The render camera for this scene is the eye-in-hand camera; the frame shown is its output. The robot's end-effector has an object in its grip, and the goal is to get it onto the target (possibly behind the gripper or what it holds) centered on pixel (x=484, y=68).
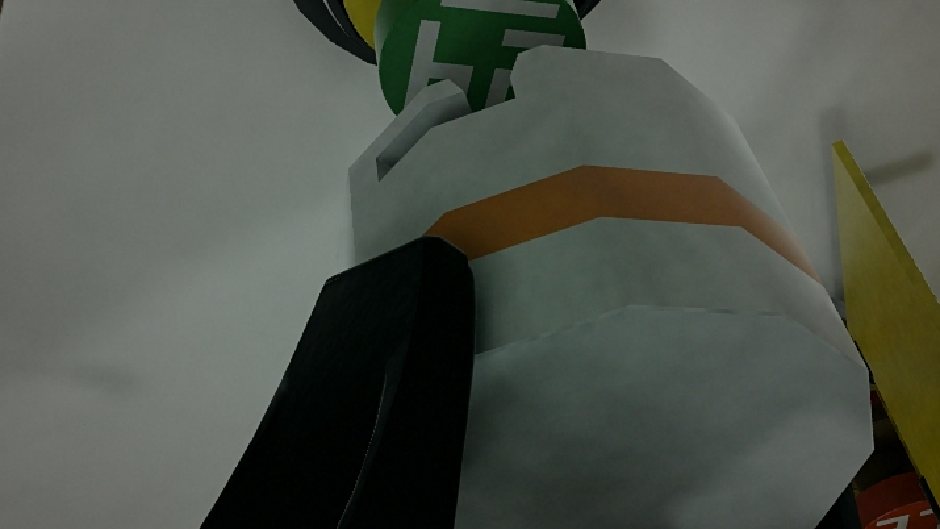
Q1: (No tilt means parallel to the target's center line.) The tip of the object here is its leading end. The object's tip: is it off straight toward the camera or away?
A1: Away, by 3.4°.

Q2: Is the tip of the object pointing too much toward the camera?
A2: No

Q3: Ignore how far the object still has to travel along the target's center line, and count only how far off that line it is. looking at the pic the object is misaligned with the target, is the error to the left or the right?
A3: to the right

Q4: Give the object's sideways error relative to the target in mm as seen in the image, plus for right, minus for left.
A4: +3 mm

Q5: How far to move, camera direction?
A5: 15 mm toward the camera.

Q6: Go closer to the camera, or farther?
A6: Closer.

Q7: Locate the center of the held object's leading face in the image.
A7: (545, 226)

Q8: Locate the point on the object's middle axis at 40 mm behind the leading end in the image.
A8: (602, 435)

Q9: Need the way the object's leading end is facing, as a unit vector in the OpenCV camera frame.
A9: [-0.15, -0.70, 0.70]

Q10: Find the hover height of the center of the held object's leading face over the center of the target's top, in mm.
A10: 23 mm

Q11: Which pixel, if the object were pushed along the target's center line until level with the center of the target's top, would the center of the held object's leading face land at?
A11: (519, 132)

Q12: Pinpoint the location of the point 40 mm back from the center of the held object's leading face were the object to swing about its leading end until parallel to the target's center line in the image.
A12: (604, 446)

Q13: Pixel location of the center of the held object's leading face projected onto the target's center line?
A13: (508, 162)
